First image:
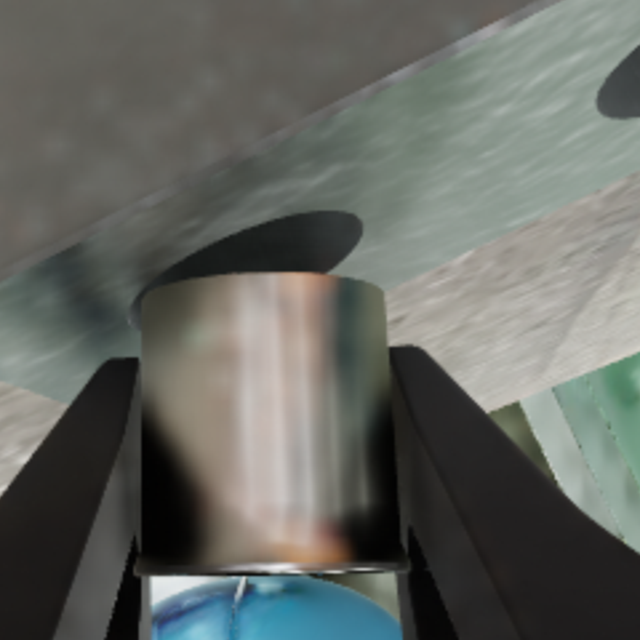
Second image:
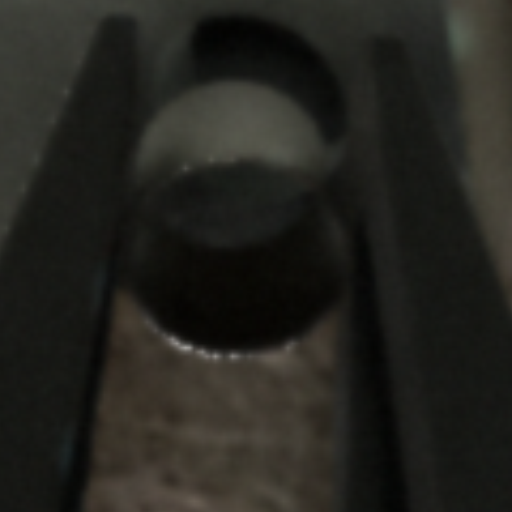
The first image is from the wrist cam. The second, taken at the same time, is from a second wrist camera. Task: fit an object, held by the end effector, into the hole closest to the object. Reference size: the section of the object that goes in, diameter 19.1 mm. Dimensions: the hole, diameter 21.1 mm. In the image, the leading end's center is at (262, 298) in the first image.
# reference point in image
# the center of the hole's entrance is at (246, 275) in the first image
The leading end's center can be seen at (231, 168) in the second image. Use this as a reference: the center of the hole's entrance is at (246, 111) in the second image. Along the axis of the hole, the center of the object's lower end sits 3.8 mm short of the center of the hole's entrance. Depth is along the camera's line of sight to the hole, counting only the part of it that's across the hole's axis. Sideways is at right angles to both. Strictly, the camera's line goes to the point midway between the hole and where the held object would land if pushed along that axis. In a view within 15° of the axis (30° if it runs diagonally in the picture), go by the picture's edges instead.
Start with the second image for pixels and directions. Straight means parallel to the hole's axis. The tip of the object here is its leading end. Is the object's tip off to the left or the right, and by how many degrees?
The left, 15°
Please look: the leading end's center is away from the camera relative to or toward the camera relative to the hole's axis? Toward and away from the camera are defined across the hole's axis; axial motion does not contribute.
Away
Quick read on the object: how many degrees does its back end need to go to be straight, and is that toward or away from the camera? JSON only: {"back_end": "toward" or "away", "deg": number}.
{"back_end": "away", "deg": 15}
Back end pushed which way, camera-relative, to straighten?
Away from the camera.
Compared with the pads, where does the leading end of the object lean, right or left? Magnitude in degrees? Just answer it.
1 degree left
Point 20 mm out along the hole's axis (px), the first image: (344, 506)
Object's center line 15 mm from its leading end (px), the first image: (269, 497)
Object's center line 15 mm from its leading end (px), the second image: (236, 234)
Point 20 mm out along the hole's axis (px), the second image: (176, 204)
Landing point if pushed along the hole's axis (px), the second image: (243, 151)
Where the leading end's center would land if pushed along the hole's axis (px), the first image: (244, 256)
